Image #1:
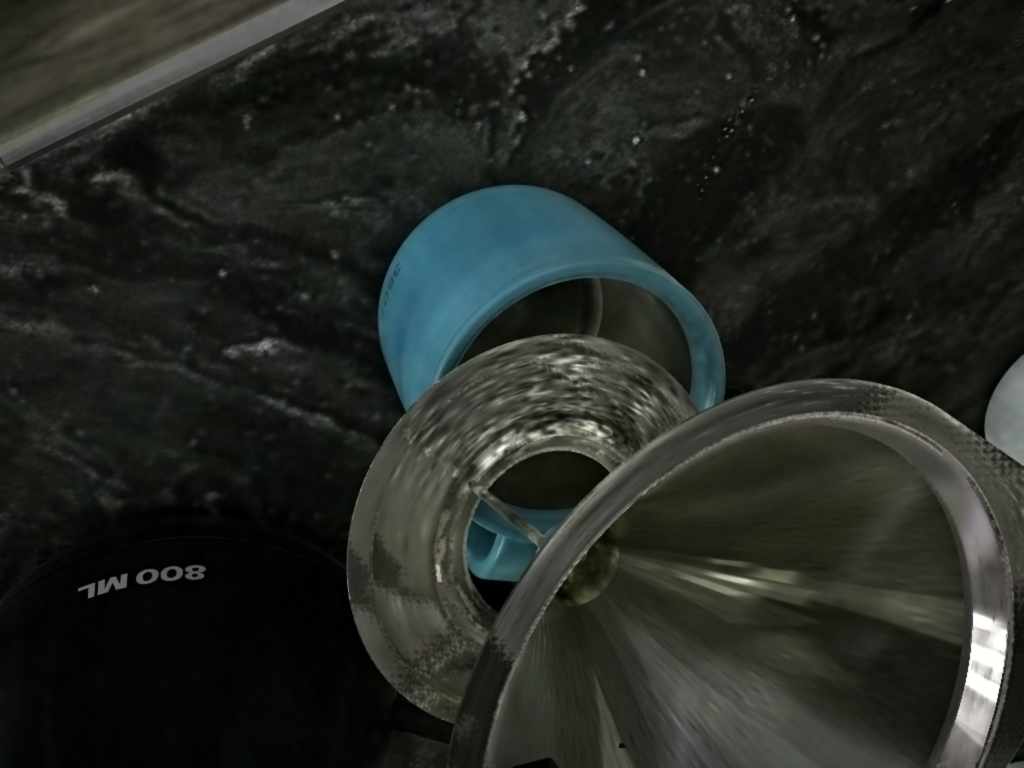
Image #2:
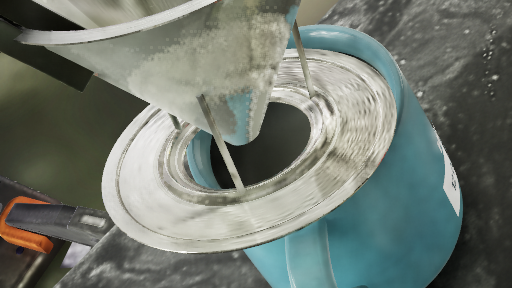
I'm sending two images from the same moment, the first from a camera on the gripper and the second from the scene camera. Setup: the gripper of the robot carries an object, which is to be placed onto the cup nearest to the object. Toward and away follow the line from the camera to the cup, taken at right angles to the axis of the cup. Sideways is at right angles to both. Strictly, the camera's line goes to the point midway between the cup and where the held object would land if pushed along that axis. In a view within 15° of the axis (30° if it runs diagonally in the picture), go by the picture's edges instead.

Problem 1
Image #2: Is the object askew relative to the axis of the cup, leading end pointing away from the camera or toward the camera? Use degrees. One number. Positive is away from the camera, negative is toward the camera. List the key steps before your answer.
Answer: If it were straight, the object would be seen about 42° from end-on
It's seen about 54° from end-on
Its back end leans 54 - 42 = 12° away from the camera, so its leading end points toward the camera
Final answer: -12
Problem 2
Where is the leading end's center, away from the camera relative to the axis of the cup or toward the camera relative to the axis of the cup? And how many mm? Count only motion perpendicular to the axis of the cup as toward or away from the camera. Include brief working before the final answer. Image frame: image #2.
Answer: Image #2: leading end at [247, 145], cup at [290, 114]
Image #1: leading end at [548, 536], cup at [583, 414]
Let g be the gap along the axis, d the offset away from image #2's camera, and s the offset to the right in image #2
s ≈ -17.9 mm
In image #2 it looks -1.2 mm out along the axis: 0.67 g + 0.74 d + 0.03 s = -1.2
In image #1 it looks 18.5 mm out along the axis: 0.56 g - 0.74 d + 0.38 s = 18.5
Solving: g = 20.0 mm, d = -19.0 mm
Final answer: 19.0 mm toward
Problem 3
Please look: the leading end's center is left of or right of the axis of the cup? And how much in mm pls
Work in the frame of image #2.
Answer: 17.9 mm left
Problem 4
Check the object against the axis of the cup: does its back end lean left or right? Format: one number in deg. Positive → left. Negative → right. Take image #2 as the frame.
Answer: -10
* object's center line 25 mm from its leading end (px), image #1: [600, 576]
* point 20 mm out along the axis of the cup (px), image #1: [612, 452]
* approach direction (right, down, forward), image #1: [-0.27, -0.42, 0.87]
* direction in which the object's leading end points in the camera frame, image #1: [-0.41, -0.18, 0.90]
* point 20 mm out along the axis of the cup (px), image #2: [269, 80]
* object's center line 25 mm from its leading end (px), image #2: [223, 84]
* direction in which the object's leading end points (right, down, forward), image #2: [0.29, 0.75, 0.59]
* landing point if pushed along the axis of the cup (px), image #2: [270, 177]
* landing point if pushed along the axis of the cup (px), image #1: [525, 492]
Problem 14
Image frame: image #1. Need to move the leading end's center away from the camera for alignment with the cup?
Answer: no
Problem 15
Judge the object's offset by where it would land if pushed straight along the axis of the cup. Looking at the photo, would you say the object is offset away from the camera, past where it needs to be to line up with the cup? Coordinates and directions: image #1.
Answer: Yes
